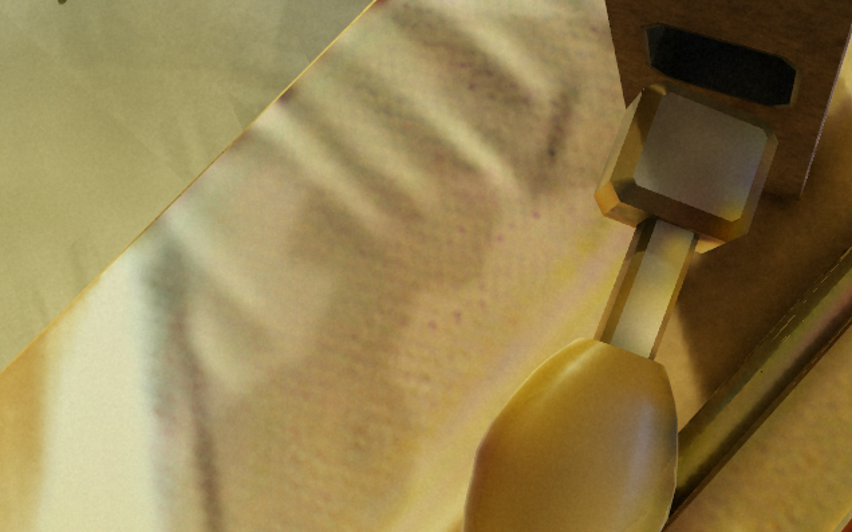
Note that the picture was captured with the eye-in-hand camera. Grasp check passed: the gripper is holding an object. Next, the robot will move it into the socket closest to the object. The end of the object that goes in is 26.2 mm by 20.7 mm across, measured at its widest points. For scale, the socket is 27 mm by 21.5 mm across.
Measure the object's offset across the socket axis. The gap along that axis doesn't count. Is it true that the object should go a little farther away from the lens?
No

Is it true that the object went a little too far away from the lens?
Yes

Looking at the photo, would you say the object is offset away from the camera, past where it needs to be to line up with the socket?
Yes

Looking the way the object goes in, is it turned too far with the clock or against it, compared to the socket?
With it
